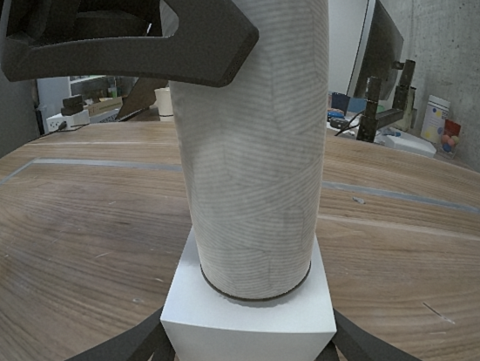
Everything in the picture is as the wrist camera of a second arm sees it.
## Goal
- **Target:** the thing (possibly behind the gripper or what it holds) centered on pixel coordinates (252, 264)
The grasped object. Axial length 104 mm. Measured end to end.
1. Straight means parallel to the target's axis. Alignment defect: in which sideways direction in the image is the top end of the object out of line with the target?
Left
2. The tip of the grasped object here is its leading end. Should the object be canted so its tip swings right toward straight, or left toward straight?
Left
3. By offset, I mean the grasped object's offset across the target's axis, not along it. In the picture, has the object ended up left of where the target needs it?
No
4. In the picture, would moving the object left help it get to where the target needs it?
Yes
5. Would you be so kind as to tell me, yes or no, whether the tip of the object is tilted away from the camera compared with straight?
No
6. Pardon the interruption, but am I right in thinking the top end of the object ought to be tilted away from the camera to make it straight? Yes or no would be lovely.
No
